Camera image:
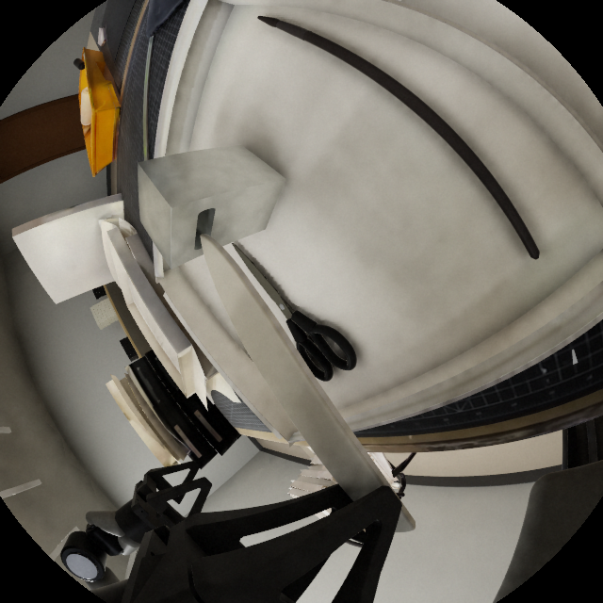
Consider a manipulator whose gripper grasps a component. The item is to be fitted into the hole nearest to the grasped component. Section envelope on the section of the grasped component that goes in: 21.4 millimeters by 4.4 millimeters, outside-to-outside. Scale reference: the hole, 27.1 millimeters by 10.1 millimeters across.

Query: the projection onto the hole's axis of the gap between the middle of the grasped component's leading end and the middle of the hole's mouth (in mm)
0.4
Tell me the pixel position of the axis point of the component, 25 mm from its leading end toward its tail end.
[222, 271]
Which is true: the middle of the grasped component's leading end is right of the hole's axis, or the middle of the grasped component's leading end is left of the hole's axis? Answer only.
Left
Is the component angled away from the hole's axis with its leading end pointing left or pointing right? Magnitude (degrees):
9.5° right
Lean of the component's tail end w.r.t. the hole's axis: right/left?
Left
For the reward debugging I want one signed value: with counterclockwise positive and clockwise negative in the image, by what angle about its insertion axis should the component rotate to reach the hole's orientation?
15.5°
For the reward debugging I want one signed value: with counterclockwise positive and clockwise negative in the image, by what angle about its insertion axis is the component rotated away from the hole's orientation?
-15.5°
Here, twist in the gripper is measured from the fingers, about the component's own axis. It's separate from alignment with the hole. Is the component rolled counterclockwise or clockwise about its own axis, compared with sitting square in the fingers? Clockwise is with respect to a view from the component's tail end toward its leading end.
Clockwise
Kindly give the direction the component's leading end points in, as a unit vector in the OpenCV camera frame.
[-0.54, -0.81, 0.21]
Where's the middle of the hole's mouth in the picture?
[204, 230]
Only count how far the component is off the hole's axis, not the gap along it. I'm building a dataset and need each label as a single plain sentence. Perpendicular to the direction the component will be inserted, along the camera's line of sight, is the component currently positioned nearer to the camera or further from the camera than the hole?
It is positioned further from the camera.
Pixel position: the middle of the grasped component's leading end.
[203, 234]
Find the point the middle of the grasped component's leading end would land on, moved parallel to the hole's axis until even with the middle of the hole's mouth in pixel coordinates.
[202, 233]
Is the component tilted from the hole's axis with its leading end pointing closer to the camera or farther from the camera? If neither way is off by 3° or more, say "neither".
neither
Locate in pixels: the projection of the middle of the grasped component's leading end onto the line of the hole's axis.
[204, 230]
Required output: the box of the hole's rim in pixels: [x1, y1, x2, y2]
[194, 208, 215, 249]
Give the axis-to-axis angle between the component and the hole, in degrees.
9.7
